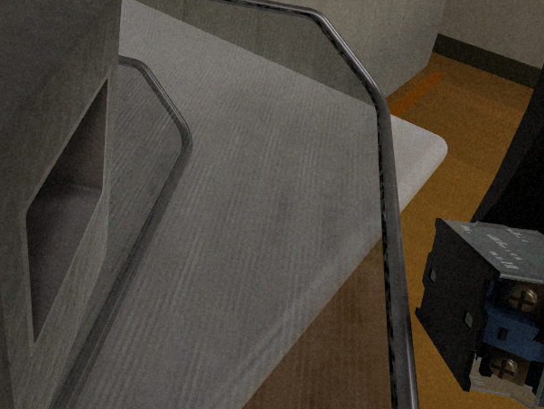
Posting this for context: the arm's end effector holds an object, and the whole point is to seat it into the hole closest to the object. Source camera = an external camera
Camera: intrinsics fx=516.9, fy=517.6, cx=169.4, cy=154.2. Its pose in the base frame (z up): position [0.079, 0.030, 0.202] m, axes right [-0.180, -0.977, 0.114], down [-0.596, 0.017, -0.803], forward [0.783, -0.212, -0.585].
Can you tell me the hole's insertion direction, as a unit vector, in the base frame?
[0.35, 0.94, 0.00]

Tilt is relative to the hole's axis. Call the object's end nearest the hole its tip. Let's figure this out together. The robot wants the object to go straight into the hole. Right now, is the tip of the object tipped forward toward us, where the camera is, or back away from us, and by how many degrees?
Back away from us, 2.4 degrees.

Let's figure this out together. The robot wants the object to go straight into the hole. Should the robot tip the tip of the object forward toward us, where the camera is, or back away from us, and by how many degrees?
Forward toward us, 2.4 degrees.

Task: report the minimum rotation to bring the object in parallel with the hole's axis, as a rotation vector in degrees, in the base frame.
[4, -2, -1]

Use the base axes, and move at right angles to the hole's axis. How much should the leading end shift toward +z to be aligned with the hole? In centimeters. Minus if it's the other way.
2.36

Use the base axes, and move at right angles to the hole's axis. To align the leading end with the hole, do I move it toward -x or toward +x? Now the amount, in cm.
-x, 1.77 cm

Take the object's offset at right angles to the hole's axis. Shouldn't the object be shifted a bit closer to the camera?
Yes

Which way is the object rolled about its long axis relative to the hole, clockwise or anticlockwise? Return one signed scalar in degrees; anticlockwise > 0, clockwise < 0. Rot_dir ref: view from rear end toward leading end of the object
-21.5

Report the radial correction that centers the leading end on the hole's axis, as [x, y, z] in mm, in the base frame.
[-17.7, 6.6, 23.6]

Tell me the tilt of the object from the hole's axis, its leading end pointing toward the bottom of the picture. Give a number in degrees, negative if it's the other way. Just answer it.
4.1

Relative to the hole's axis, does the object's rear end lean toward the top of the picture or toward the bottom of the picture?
Up

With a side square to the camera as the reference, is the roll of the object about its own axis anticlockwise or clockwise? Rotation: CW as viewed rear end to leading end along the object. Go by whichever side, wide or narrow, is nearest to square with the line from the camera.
Anticlockwise
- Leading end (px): (448, 295)
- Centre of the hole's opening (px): (74, 199)
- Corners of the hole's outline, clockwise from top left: (108, 76), (102, 192), (34, 346), (25, 212)
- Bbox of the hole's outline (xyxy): [25, 76, 108, 346]
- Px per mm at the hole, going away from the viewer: 1.2
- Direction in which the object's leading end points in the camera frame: [-0.99, -0.12, 0.10]
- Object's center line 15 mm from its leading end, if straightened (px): (513, 309)
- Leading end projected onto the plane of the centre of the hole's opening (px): (98, 223)
